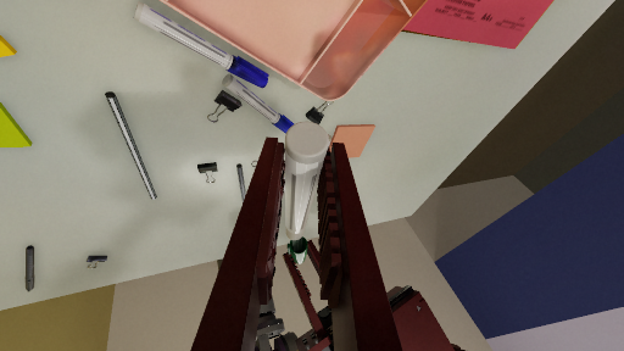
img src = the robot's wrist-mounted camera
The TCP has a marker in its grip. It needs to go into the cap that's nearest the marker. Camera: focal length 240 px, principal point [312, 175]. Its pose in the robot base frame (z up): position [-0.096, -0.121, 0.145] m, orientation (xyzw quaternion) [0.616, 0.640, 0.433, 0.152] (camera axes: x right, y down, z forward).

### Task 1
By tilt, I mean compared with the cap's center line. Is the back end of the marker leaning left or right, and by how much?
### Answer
Right, 3°
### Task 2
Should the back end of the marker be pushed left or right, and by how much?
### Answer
Left, 3°
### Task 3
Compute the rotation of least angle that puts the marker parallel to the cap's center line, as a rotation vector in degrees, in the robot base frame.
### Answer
[2, -7, 1]
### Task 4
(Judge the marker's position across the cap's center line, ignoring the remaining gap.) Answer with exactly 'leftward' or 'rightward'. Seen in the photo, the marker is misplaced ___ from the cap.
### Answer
leftward
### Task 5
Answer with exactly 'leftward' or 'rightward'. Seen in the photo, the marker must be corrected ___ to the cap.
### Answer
rightward
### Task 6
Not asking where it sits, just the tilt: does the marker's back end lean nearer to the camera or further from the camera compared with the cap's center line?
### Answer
Nearer
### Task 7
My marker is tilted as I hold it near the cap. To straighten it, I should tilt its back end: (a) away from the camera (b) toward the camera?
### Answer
a
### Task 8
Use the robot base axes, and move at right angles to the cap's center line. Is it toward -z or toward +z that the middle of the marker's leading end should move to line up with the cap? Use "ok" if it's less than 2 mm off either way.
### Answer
ok
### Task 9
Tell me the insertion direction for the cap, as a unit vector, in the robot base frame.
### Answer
[0.97, 0.21, -0.10]
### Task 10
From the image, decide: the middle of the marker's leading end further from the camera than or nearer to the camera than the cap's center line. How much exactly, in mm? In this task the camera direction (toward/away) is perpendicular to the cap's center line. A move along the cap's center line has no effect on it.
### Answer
Further, 1 mm
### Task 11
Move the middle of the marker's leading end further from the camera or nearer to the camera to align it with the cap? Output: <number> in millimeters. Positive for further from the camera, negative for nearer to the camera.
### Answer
-1
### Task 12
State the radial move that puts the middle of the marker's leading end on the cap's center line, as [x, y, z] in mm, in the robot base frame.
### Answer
[-0.3, 2.1, 1.1]
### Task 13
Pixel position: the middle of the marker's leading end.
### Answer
[294, 231]
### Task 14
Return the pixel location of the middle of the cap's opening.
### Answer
[298, 244]
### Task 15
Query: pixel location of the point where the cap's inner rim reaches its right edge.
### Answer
[306, 243]
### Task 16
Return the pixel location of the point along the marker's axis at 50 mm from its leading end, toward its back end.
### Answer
[297, 211]
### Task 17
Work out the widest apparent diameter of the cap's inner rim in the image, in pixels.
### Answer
17 px
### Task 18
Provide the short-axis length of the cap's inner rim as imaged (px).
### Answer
16 px
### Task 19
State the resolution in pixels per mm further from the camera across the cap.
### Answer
1.1
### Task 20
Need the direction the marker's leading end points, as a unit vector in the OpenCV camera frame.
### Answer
[-0.10, 0.44, 0.89]
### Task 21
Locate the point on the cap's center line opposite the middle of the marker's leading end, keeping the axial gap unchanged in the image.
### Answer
[297, 232]
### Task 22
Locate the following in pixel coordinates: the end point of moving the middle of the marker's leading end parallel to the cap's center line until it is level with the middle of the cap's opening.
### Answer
[295, 244]
